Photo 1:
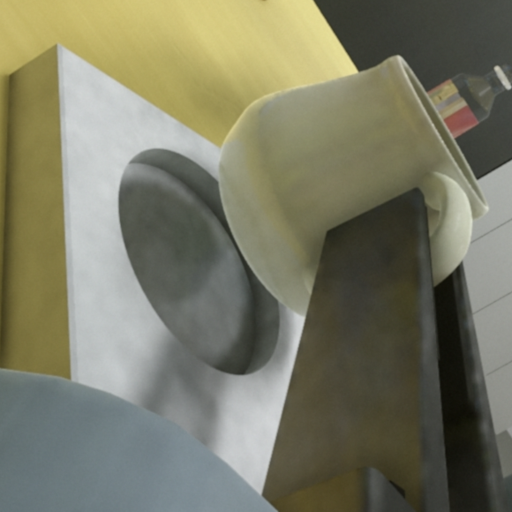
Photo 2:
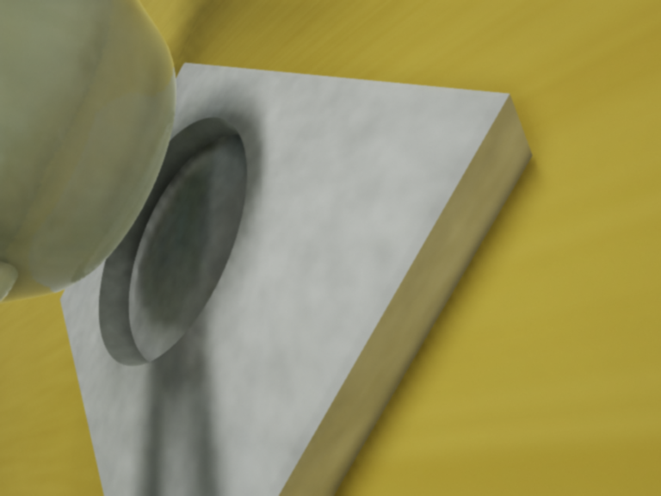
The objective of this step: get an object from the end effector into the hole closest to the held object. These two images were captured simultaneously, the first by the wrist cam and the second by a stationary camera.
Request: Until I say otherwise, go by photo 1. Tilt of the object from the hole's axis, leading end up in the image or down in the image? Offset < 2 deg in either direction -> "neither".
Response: neither
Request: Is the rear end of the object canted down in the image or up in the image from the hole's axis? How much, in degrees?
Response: 1 deg down
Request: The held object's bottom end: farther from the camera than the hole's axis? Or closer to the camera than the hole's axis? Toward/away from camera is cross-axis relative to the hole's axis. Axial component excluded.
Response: farther
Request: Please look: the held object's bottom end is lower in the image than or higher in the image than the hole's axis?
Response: lower
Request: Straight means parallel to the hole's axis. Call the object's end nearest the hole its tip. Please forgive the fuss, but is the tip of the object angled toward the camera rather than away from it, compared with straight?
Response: No
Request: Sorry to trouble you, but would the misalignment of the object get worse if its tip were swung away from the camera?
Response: Yes
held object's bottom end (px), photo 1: (274, 228)
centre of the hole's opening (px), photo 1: (209, 252)
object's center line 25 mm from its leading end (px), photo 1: (332, 194)
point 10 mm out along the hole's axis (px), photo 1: (233, 238)
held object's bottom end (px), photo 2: (114, 168)
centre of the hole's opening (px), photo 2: (161, 231)
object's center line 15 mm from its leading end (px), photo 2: (52, 141)
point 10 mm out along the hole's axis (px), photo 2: (130, 220)
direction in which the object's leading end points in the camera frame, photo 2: [0.59, 0.28, 0.76]
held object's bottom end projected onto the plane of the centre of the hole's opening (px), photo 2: (177, 195)
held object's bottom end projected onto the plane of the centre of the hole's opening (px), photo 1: (229, 255)
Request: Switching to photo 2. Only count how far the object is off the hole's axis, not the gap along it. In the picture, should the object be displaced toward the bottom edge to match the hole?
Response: Yes
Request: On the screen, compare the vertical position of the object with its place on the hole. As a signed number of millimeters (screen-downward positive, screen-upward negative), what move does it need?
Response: +12.8 mm
